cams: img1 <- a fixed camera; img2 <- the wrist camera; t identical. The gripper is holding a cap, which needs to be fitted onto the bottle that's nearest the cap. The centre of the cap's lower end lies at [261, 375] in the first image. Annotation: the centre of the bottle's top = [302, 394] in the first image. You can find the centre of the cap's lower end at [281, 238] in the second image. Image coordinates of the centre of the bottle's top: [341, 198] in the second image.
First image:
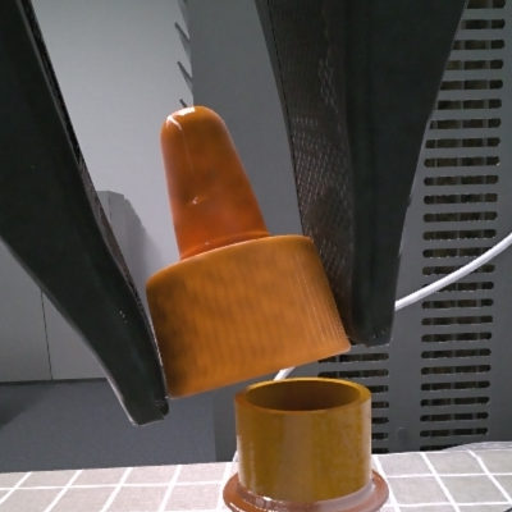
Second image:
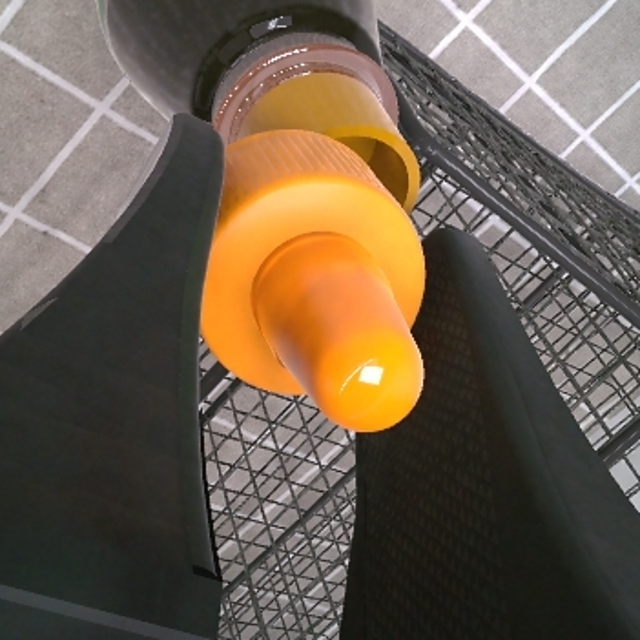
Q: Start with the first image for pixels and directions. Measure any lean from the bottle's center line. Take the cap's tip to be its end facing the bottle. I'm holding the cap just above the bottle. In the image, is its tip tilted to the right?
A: Yes

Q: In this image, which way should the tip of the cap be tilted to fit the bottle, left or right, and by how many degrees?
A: Left, 14 degrees

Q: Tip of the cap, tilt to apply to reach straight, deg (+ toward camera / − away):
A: -12°

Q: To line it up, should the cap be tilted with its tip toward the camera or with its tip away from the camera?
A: Tilt it 12° with its tip away from the camera.

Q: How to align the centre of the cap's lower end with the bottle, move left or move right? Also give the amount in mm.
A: 7 mm right

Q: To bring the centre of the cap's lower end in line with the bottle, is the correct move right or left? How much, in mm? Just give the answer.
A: 7 mm right

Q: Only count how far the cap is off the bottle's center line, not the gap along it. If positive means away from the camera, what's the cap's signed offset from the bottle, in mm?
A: -8 mm
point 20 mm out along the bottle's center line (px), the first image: [299, 285]
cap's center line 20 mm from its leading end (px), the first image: [229, 261]
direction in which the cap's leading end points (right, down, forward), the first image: [0.27, 0.96, 0.01]
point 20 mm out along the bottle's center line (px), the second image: [387, 284]
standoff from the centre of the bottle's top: 6 mm
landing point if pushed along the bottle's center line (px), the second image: [271, 214]
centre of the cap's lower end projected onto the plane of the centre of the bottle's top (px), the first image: [262, 407]
